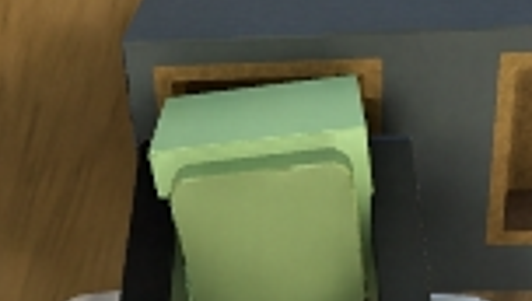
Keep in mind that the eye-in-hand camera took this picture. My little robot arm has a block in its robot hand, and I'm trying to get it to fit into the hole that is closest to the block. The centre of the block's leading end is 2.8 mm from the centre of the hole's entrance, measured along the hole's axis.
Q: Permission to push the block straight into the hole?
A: No. Roll the block 5 deg clockwise, as seen from its rear end. Then slide it straight in.

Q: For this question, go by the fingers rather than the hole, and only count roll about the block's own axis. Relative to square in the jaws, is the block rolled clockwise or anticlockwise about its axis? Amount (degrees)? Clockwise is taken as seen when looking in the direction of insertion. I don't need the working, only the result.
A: Anticlockwise, 6 deg

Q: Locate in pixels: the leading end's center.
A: [273, 168]

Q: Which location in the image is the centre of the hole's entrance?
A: [272, 162]

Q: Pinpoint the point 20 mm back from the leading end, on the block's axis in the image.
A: [271, 234]

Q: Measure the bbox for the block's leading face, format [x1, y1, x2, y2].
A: [165, 73, 374, 253]

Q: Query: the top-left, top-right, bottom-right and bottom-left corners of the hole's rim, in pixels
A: [171, 81], [365, 74], [365, 235], [188, 240]

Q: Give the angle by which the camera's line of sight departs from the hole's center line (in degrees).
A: 29 deg

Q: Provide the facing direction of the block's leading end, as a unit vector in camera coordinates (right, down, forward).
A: [0.04, -0.44, 0.90]

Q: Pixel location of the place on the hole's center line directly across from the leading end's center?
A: [271, 169]

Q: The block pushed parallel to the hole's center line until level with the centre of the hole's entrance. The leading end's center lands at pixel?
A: [273, 161]
